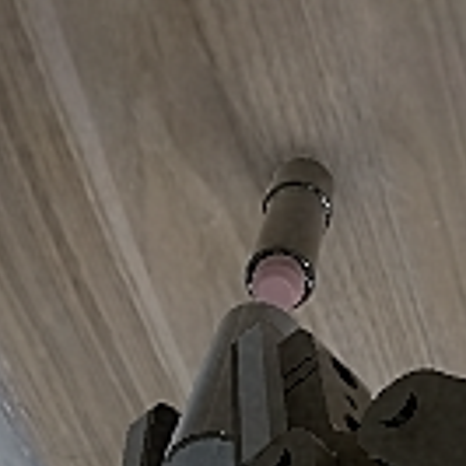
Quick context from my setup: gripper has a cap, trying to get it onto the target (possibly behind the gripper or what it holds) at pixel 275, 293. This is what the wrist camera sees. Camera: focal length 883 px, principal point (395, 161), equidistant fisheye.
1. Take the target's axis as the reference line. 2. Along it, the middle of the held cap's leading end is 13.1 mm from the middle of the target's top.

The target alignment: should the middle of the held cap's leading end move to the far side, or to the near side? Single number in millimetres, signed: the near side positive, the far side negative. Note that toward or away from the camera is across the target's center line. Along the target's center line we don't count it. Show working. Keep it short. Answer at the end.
Leading end at (259, 343), target at (275, 293)
Gap along the axis ≈ 13.1 mm
Pushed straight on, it lands at (266, 314)
Its miss has a component of 22.8 px to the far side
Scale that way ≈ 4.03 px/mm
Offset = 22.8 / 4.03 = 5.7 mm
So: 5.7
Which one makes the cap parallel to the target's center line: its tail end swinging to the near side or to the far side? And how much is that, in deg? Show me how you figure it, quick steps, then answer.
If it were straight, the cap would be seen about 31° from end-on
It's seen about 23° from end-on
Its tail end leans 31 - 23 = 8° to the near side, so its leading end points to the far side
So: far side, 8°
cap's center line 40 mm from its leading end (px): (233, 435)
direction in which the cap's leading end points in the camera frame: [-0.04, -0.19, 0.98]
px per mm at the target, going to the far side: 4.1
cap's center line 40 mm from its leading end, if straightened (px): (229, 460)
